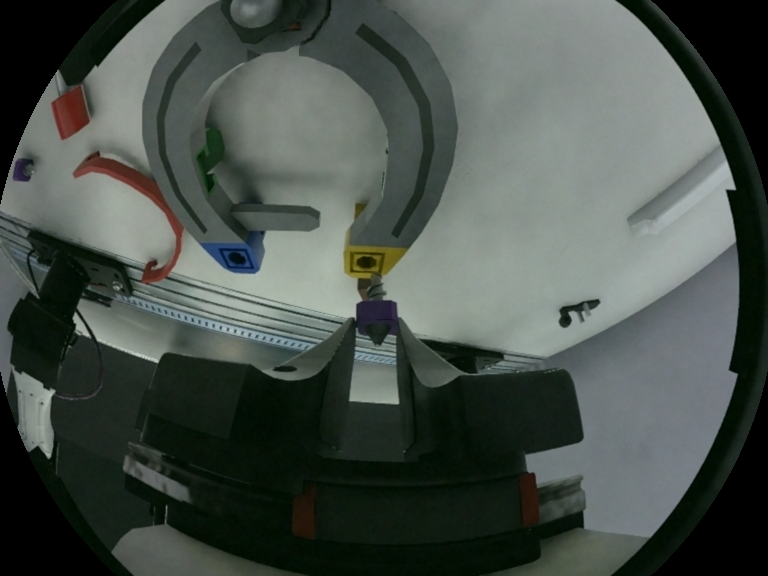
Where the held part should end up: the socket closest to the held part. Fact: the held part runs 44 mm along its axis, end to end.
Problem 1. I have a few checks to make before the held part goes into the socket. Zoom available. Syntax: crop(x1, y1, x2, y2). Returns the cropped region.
crop(320, 230, 420, 330)
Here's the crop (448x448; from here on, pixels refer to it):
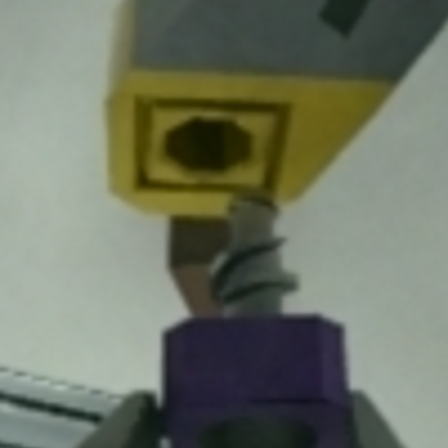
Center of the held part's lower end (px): (252, 195)
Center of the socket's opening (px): (209, 149)
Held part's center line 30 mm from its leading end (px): (256, 408)
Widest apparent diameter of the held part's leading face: 48 px
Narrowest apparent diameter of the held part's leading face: 27 px
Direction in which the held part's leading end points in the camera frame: [-0.03, -0.85, 0.52]
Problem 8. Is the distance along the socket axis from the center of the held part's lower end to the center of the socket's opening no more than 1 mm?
No
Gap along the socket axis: 8 mm
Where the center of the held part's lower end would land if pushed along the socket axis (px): (251, 146)
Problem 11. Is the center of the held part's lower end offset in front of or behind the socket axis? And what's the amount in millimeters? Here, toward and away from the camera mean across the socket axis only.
In front, 1 mm
